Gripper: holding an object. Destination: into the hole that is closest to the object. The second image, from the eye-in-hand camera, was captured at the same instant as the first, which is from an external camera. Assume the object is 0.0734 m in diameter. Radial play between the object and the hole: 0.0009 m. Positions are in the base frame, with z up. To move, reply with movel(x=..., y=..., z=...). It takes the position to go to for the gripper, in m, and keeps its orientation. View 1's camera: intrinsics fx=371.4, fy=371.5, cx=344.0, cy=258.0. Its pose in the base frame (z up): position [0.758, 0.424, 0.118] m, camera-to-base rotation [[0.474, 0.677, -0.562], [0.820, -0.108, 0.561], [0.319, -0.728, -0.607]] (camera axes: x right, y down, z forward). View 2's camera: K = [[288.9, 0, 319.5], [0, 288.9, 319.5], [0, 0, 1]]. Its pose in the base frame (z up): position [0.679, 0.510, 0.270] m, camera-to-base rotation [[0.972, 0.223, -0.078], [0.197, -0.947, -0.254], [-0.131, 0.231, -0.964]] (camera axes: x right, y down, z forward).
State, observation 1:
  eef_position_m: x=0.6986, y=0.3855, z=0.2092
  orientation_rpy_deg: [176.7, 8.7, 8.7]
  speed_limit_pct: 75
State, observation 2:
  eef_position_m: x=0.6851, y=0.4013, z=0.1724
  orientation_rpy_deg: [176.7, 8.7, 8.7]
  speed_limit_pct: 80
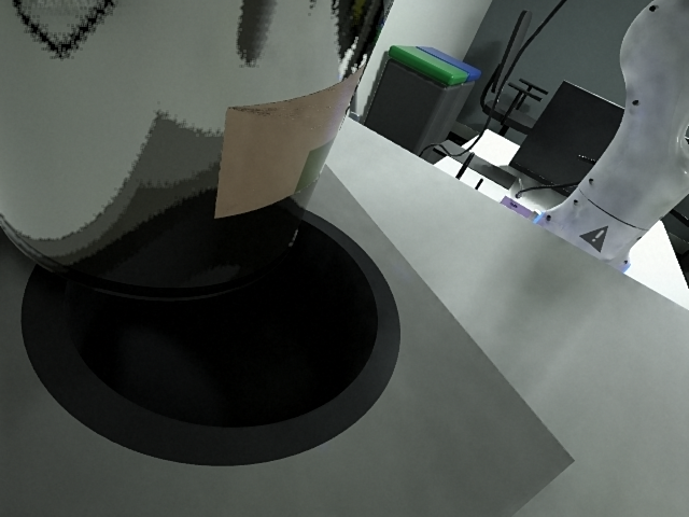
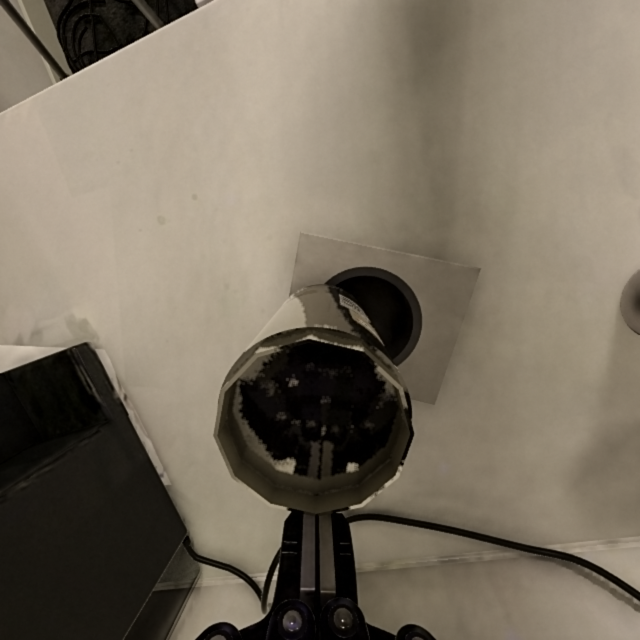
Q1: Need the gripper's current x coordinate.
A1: 0.6851 m
